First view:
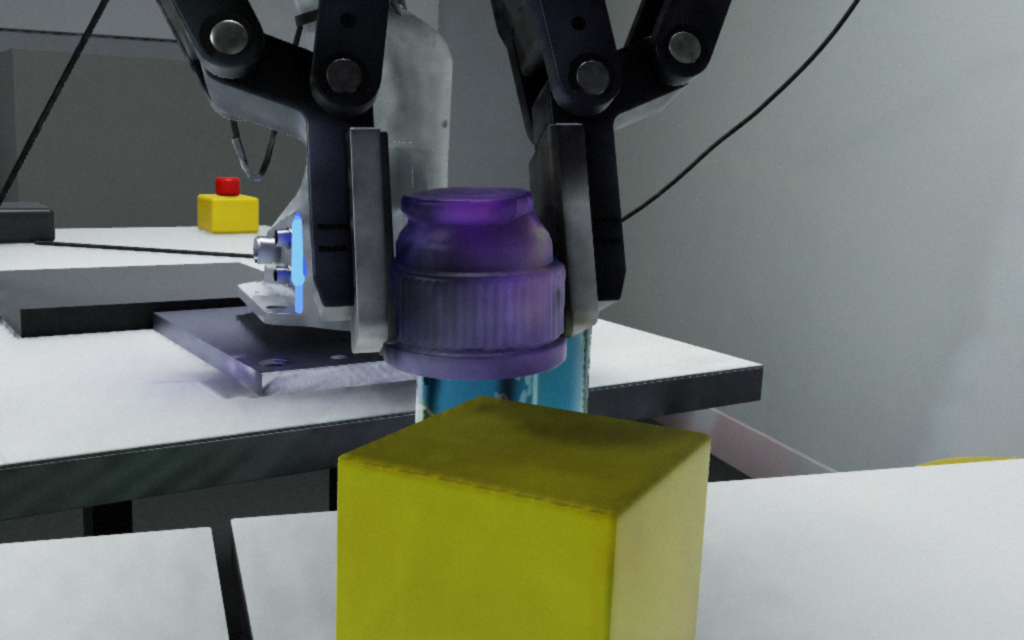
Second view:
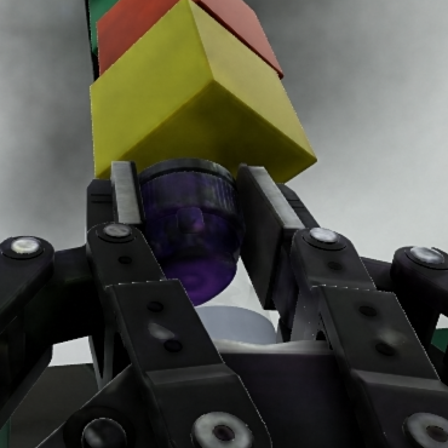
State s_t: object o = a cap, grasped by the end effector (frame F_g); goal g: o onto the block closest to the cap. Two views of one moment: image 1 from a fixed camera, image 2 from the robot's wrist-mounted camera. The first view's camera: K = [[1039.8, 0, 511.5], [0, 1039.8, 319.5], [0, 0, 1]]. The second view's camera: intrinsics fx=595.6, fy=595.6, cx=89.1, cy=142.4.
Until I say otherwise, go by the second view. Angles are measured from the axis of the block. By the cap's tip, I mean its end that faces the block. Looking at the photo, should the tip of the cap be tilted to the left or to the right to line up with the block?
To the left.
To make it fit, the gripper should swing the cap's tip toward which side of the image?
Left
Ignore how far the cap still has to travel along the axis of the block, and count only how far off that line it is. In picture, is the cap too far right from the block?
No
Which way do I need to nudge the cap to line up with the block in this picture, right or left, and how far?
Right, 9 mm
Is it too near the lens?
Yes
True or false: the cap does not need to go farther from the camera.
False
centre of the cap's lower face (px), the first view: (475, 356)
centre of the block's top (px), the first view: (535, 443)
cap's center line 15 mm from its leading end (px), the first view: (474, 272)
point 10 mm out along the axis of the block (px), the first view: (538, 388)
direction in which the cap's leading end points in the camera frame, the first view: [0.00, 0.98, 0.22]
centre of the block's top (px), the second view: (206, 170)
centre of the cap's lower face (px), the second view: (181, 195)
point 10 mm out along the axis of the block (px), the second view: (212, 194)
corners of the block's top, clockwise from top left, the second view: (93, 179), (213, 78), (320, 161), (201, 242)
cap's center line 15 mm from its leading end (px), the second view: (186, 237)
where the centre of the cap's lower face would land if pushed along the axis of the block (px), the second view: (174, 160)
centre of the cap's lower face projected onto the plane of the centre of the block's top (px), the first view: (471, 437)
